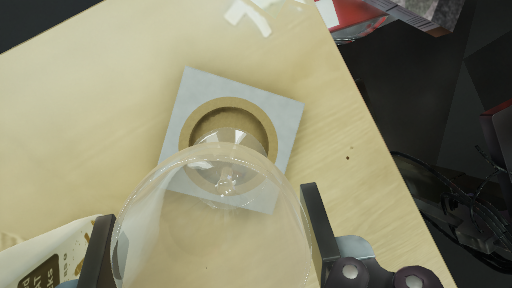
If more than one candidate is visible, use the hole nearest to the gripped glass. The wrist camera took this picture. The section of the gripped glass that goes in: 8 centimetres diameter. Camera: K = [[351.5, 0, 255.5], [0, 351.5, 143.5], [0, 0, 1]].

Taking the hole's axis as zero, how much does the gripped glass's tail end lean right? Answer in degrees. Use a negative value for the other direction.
-7.6
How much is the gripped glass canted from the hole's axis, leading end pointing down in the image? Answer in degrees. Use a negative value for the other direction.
0.0
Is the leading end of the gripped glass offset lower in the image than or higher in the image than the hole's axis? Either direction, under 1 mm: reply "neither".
lower
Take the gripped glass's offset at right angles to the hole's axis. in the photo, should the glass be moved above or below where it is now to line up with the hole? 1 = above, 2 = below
1
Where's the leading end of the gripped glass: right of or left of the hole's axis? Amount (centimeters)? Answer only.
0.3 cm left
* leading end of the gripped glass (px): (227, 168)
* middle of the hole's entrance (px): (229, 146)
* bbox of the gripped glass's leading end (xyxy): [186, 127, 268, 208]
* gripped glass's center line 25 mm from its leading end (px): (226, 173)
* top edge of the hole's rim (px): (229, 106)
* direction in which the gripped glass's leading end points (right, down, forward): [-0.05, -0.09, 0.99]
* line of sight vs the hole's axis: 8.3°
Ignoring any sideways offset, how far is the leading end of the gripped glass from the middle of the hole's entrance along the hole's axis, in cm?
Hard to tell from nearly end-on: about 0 to 2.5 cm. A look from the side would help.
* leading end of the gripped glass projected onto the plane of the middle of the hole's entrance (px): (226, 166)
